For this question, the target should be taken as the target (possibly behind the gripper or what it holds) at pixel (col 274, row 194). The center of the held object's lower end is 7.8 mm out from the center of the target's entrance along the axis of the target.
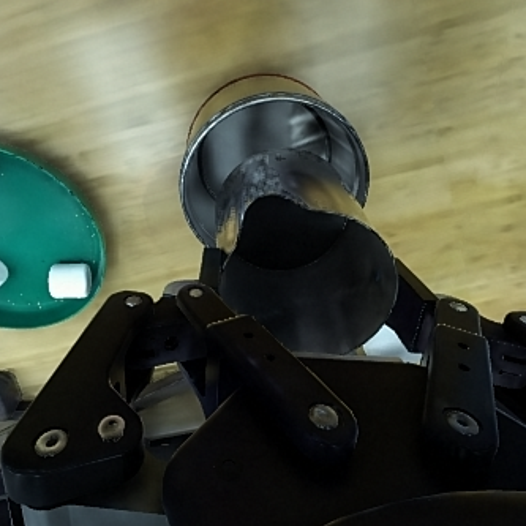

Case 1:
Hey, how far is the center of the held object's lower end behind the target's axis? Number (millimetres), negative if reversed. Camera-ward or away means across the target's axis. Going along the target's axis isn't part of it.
10.0
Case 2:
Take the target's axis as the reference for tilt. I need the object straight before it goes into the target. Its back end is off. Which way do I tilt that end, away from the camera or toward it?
Away from the camera.
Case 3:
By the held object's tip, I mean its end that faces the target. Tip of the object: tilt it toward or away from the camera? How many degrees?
Toward, 7.9°
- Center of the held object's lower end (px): [281, 214]
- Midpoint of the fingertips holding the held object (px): [295, 265]
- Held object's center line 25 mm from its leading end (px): [287, 231]
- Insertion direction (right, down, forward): [-0.02, -0.50, 0.87]
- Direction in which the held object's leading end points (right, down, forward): [0.02, -0.38, 0.92]
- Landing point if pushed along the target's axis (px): [280, 208]
